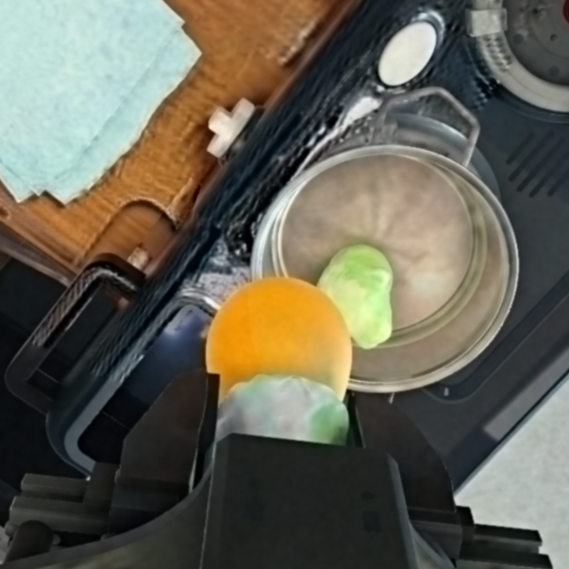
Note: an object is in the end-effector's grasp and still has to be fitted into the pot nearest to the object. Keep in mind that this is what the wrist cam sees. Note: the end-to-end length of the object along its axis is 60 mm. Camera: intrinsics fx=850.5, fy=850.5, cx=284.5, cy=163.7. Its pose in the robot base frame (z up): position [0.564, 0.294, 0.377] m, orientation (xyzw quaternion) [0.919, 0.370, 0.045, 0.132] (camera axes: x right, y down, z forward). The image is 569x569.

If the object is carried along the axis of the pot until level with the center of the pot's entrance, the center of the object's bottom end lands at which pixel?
(283, 234)
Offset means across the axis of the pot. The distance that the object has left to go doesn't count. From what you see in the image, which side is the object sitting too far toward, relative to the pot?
The left
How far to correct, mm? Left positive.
-35.5 mm
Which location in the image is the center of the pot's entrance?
(384, 274)
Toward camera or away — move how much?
19.9 mm away from the camera.
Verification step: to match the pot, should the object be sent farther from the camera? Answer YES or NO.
YES
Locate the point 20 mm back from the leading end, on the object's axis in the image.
(278, 372)
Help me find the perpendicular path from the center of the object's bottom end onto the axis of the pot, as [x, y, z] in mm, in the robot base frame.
[38.0, 14.7, 0.0]
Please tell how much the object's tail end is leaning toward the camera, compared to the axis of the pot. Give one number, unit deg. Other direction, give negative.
-0.9
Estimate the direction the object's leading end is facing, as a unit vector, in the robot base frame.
[-0.02, 0.00, -1.00]
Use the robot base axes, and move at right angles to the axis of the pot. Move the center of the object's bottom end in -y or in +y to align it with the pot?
+y
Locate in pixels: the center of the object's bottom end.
(278, 335)
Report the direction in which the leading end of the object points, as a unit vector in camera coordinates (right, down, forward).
[-0.01, -0.29, 0.96]
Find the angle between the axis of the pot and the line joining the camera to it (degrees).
24.0
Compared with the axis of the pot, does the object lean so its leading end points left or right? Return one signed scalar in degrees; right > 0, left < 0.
-1.1
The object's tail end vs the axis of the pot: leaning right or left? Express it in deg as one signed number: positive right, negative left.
1.1
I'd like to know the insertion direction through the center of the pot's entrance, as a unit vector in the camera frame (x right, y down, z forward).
[0.01, -0.27, 0.96]
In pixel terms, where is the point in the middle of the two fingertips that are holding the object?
(278, 417)
